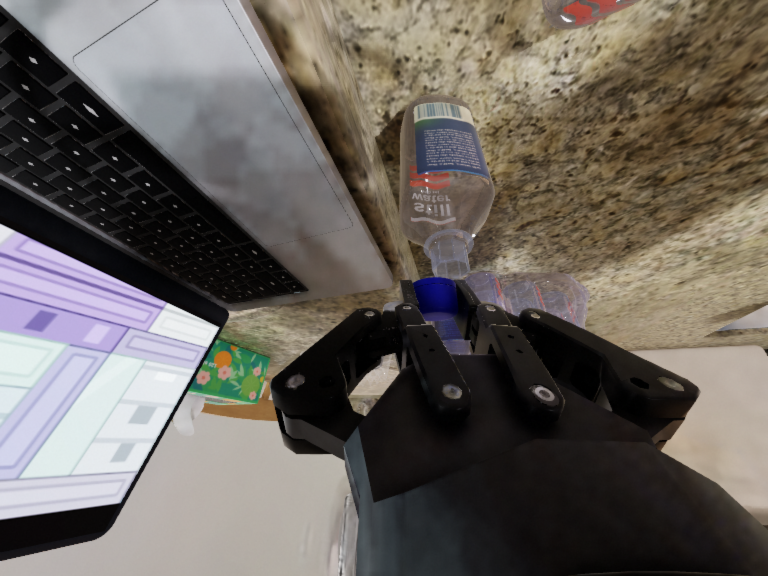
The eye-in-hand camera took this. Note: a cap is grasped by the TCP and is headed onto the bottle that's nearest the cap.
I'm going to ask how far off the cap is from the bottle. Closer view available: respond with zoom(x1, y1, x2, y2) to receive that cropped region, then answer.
zoom(360, 230, 480, 350)
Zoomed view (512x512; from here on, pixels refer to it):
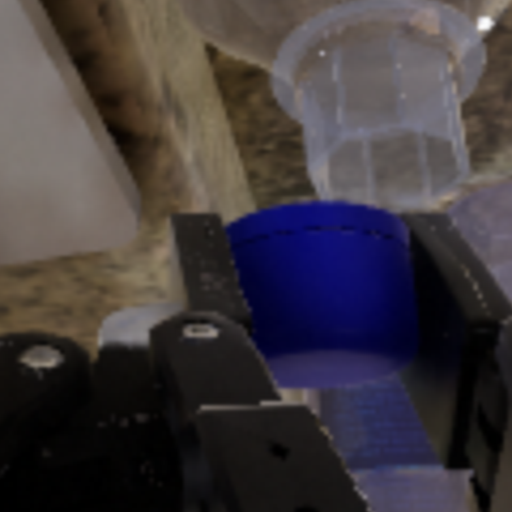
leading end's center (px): [308, 239]
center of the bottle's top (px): [388, 171]
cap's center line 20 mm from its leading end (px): [318, 367]
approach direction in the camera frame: [0.04, -0.84, 0.53]
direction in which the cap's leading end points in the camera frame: [0.00, -0.93, 0.36]
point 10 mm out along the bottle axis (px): [395, 228]
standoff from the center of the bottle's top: 6.8 mm
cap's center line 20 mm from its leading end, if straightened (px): [317, 357]
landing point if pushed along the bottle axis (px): [306, 202]

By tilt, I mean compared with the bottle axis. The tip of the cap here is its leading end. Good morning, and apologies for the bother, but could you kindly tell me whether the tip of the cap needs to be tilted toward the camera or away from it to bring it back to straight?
Away

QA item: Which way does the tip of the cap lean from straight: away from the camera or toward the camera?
The tip leans 11° toward the camera.

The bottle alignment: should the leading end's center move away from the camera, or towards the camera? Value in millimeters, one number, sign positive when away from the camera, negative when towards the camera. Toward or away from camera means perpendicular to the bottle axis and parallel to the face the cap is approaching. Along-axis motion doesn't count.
-5.7
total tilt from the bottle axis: 12 deg
